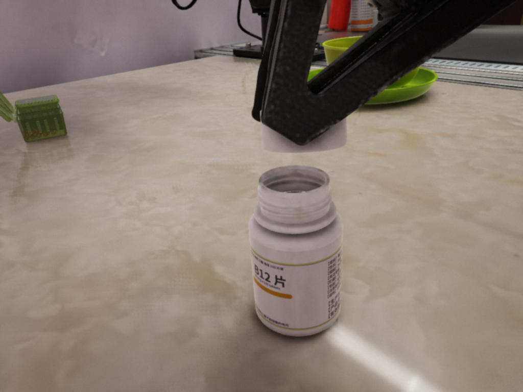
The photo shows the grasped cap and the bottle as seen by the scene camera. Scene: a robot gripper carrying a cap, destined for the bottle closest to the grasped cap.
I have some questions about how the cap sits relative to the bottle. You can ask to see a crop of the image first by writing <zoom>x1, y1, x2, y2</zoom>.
<zoom>190, 70, 370, 250</zoom>
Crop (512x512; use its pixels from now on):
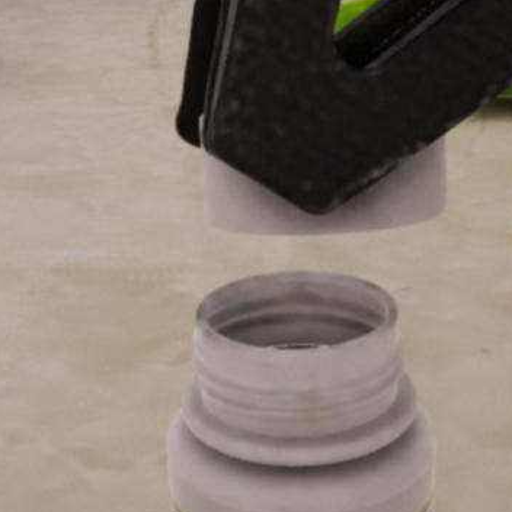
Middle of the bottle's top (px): [296, 308]
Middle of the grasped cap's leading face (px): [324, 214]
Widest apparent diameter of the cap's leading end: 243 px
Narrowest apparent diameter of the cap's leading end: 38 px
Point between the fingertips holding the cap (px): [243, 157]
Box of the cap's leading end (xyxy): [205, 196, 447, 236]
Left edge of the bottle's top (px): [194, 310]
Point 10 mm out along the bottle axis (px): [293, 230]
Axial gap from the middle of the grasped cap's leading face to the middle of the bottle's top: 10.3 mm
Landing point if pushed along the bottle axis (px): [326, 293]
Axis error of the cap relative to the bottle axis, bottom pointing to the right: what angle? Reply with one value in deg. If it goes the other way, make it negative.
1
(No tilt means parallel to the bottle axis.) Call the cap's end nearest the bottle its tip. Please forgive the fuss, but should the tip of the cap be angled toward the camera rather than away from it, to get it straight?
No
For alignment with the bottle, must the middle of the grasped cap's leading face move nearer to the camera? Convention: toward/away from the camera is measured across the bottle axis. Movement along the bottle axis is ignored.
Yes
